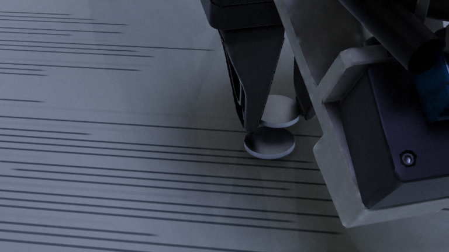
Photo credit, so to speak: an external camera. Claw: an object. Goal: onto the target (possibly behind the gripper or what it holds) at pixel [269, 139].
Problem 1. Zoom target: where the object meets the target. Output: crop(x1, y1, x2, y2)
crop(200, 60, 320, 180)
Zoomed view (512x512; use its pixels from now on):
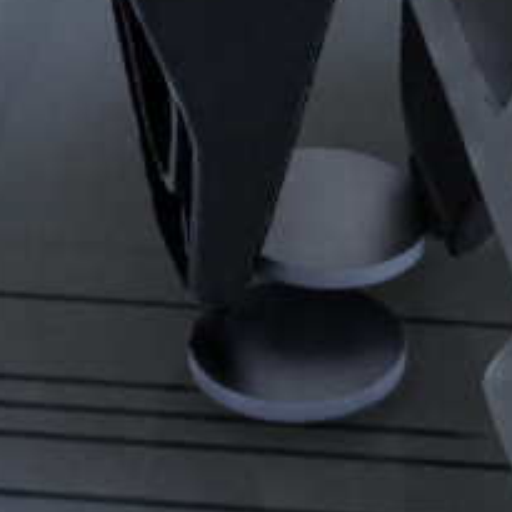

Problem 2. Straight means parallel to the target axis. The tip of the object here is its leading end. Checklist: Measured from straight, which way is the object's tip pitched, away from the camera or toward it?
The tip is pitched 2° away from the camera.

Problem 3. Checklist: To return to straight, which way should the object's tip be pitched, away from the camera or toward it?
The tip should be pitched 2° toward the camera.

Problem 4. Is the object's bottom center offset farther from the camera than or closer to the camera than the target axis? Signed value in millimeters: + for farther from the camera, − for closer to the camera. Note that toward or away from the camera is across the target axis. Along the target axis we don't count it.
11.7

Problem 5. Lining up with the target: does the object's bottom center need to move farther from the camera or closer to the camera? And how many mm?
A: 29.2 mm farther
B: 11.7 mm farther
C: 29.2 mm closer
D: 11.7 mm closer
D

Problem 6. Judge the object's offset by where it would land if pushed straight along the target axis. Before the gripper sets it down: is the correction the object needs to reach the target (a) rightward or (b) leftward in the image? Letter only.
b

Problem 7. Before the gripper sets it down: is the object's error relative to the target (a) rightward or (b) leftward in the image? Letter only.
a

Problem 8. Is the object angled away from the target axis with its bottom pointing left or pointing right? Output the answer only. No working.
Left
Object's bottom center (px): (322, 234)
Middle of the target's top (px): (296, 339)
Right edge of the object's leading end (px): (427, 238)
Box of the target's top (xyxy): [188, 277, 406, 404]
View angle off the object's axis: 54°
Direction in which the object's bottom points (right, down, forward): [-0.02, 0.80, 0.60]
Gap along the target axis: 3.7 mm
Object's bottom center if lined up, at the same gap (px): (296, 305)
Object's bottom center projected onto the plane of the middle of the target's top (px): (322, 267)
